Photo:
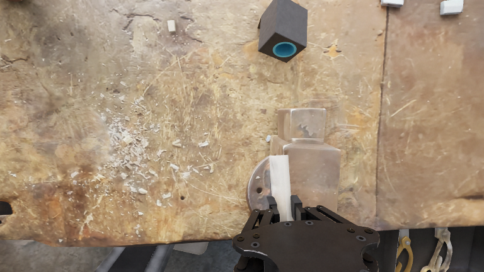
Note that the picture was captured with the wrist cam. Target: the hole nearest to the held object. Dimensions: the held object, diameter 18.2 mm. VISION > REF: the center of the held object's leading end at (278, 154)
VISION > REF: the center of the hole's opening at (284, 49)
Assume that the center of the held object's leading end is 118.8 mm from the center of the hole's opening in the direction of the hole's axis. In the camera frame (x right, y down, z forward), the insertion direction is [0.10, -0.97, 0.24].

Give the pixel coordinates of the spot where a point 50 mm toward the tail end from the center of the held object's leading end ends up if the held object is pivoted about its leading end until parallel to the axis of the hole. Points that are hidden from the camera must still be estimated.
(275, 208)
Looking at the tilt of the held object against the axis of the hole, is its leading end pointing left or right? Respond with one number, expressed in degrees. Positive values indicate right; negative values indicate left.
-7
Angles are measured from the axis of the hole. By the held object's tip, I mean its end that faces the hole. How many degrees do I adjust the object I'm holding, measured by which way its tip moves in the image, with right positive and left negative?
7°
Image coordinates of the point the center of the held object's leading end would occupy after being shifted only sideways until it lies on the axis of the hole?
(278, 154)
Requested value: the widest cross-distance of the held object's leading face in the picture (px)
19 px
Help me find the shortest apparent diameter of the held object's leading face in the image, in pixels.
1 px
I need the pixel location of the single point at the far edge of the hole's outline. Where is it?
(284, 55)
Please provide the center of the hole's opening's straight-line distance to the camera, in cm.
24.7 cm
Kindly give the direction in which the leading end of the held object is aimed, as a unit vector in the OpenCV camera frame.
[-0.05, -1.00, 0.06]
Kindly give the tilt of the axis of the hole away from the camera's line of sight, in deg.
52°
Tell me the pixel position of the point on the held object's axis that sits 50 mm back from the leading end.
(281, 207)
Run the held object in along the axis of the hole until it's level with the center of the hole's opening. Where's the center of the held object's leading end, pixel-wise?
(284, 49)
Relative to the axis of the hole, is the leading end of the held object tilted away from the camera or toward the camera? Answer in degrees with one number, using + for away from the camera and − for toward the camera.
-12
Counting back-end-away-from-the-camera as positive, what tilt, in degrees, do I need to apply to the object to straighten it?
-12 degrees
